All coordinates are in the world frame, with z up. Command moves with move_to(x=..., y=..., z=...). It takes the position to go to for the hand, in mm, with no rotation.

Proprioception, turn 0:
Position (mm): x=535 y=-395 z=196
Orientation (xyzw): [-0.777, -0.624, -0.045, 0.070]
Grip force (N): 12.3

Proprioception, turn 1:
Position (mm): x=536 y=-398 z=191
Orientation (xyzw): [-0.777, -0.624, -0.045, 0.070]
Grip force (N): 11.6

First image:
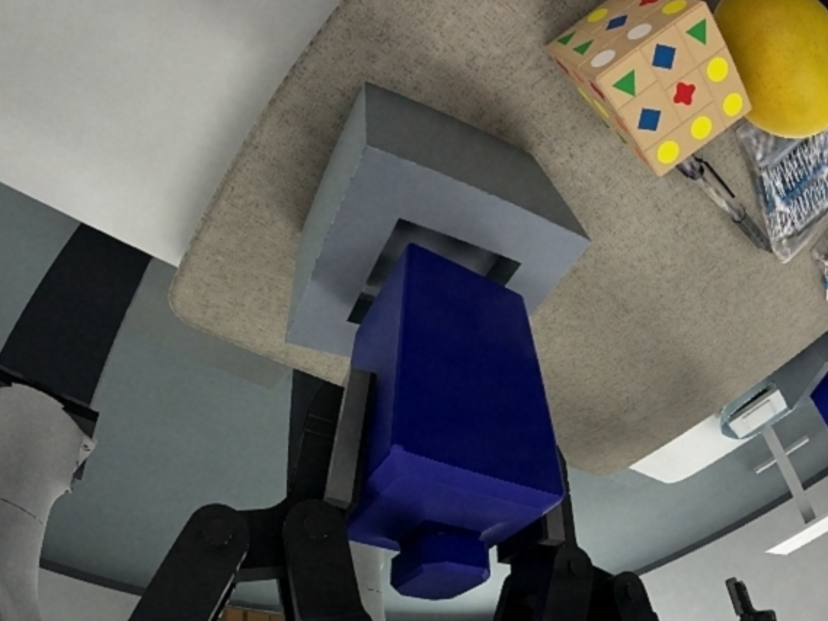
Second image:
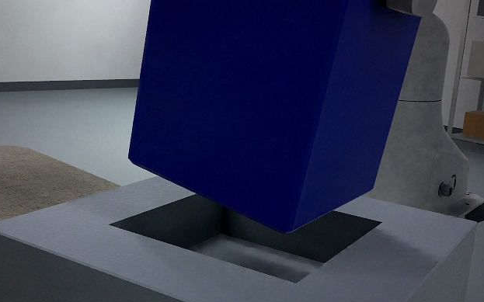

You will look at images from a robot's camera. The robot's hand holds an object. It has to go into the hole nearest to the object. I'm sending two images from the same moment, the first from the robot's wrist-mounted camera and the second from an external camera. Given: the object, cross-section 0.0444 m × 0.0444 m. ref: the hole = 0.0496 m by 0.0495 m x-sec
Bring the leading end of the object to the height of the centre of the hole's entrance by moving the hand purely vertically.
move_to(x=536, y=-398, z=179)
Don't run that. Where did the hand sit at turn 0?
x=535 y=-395 z=196
